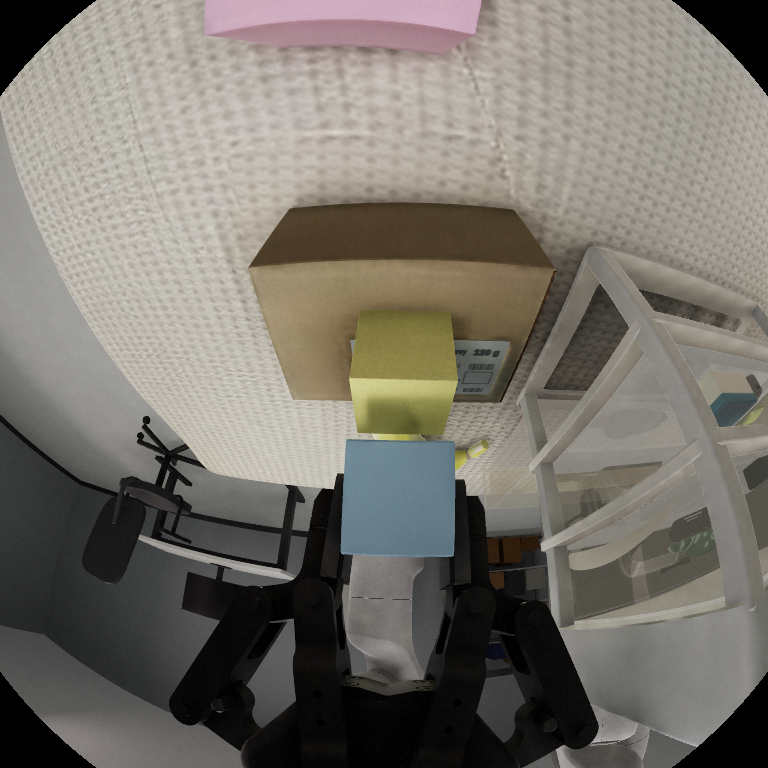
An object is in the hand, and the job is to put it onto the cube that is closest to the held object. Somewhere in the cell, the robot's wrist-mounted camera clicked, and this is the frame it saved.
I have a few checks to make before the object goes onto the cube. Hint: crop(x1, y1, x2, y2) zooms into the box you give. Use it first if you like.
crop(230, 310, 540, 620)
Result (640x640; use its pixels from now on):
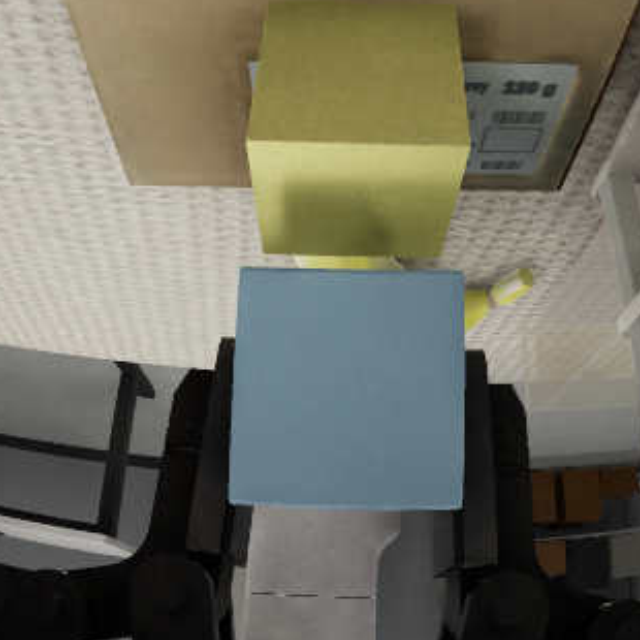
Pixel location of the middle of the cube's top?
(355, 207)
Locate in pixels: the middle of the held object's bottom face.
(351, 285)
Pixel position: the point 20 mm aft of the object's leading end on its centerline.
(348, 402)
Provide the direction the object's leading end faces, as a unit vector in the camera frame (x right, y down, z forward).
[0.03, -0.94, 0.34]
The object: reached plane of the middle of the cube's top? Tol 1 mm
no
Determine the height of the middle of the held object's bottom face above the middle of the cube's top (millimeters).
12.5
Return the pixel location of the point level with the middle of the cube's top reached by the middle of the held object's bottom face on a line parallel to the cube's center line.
(352, 224)
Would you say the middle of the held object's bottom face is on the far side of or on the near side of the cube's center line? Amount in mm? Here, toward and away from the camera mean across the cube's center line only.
5.4 mm to the far side
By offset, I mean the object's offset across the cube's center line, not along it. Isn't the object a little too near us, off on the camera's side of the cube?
No
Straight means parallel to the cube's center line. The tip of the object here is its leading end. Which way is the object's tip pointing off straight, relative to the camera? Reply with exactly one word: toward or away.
toward
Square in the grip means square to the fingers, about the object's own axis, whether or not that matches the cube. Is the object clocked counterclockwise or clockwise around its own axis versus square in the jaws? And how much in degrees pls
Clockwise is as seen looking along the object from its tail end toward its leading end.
0°
